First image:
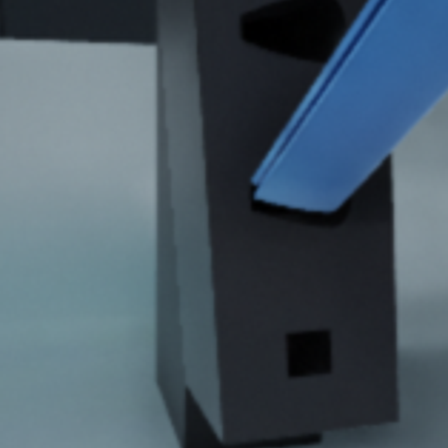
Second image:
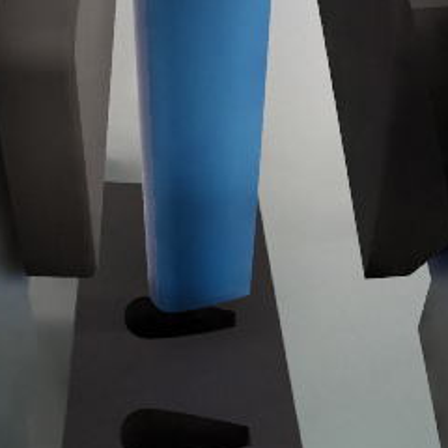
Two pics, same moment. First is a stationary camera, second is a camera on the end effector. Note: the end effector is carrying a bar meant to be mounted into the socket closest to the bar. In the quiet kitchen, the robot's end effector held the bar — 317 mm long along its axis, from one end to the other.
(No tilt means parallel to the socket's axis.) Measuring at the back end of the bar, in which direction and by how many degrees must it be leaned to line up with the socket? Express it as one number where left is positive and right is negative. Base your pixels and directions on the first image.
+3°
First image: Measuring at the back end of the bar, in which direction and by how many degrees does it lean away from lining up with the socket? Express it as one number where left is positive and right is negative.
-3°
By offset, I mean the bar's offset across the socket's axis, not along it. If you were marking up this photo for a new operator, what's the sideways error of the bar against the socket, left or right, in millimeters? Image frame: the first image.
Left, 2 mm
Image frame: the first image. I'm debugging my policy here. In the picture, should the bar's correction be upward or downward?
Downward
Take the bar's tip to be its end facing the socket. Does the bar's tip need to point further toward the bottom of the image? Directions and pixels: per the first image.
No
